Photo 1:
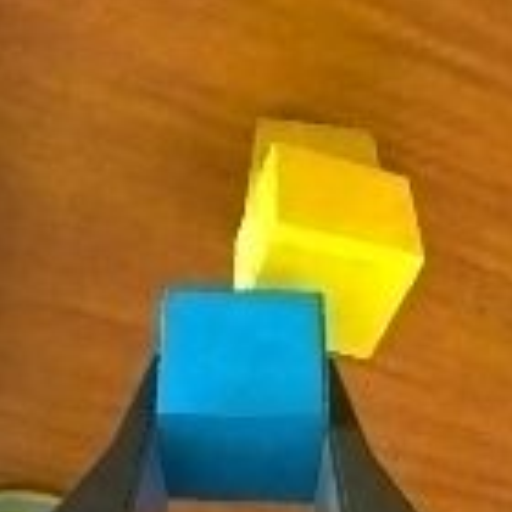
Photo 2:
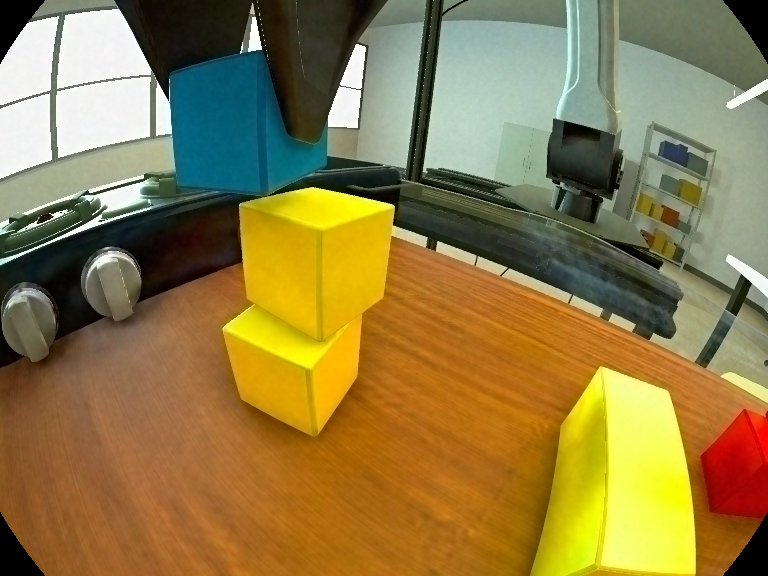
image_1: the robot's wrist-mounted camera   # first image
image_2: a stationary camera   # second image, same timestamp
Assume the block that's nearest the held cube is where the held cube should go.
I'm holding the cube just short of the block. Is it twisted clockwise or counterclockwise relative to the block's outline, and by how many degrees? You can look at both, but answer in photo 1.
Counterclockwise, 15.4 degrees.
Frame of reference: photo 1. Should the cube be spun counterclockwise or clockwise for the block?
Clockwise
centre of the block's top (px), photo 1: (326, 295)
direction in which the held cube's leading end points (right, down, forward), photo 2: [-0.08, 0.82, 0.57]
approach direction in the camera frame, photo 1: [0.09, -0.72, 0.69]
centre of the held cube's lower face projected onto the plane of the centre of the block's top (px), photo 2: (253, 200)
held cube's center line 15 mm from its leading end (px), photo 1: (241, 398)
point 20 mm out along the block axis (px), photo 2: (320, 123)
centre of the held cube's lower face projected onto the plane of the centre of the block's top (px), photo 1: (244, 314)
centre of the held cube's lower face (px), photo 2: (253, 175)
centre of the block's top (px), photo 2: (316, 202)
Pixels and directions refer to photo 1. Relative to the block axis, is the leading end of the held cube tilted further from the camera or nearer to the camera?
nearer
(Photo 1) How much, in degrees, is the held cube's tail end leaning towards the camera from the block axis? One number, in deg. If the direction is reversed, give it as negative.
-5.9
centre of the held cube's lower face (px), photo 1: (243, 336)
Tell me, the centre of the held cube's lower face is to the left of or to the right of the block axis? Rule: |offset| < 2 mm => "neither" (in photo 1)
left
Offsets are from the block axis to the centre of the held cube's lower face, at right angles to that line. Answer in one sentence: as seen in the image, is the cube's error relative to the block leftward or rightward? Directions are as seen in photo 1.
Its error is leftward.
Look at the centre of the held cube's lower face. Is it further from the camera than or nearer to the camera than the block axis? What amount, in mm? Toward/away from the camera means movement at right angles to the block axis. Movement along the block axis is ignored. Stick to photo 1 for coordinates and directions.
further, 4.9 mm
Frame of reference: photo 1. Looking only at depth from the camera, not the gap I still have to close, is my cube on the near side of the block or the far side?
It's on the far side.
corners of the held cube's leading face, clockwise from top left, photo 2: (176, 189), (245, 161), (328, 167), (265, 198)
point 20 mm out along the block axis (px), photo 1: (329, 368)
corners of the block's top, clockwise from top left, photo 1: (273, 219), (427, 259), (371, 362), (230, 329)
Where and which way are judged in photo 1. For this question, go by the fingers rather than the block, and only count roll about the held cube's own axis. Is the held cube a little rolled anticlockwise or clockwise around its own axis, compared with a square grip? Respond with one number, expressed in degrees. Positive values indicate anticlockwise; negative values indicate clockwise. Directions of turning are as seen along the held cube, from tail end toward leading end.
-0.9
